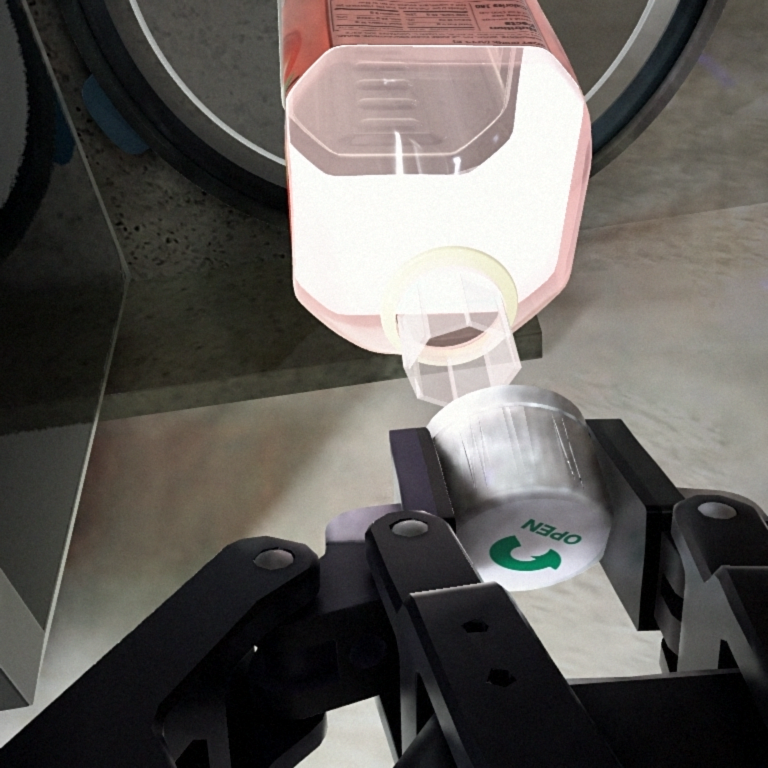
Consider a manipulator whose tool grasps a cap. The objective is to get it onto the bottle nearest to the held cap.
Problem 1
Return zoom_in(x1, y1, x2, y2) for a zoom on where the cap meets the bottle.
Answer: zoom_in(210, 210, 650, 650)
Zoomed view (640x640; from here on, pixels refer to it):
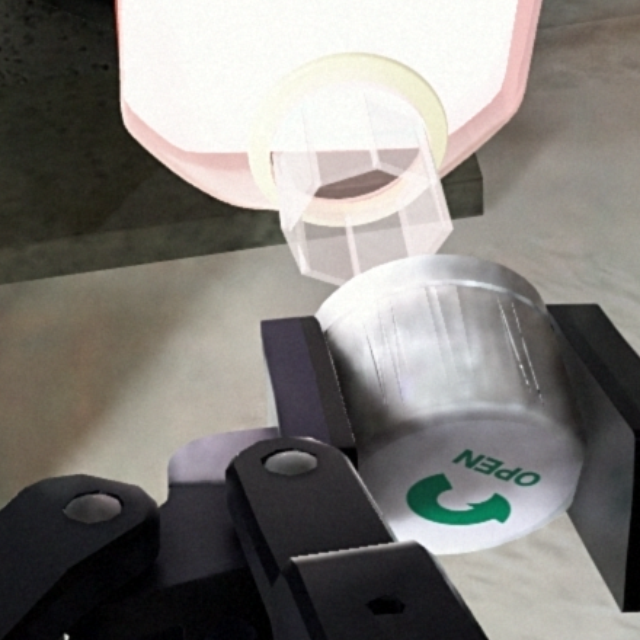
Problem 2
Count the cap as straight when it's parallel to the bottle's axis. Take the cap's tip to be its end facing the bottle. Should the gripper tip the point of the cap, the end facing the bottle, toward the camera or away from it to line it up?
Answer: Away from it
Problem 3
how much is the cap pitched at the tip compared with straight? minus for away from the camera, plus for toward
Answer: +3°
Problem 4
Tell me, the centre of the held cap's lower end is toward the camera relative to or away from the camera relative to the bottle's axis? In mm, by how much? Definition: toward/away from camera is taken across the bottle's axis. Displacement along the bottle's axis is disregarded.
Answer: Toward, 6.8 mm
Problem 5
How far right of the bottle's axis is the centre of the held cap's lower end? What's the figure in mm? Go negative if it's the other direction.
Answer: +4.3
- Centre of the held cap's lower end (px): (423, 337)
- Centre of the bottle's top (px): (368, 229)
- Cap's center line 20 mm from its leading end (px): (450, 466)
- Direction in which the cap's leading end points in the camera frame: [-0.07, -0.71, 0.70]
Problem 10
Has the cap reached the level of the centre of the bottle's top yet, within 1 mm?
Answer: No
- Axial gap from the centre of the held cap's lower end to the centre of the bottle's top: 29.8 mm
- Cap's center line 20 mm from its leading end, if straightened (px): (451, 460)
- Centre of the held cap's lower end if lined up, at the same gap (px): (398, 379)
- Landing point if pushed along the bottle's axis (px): (390, 188)
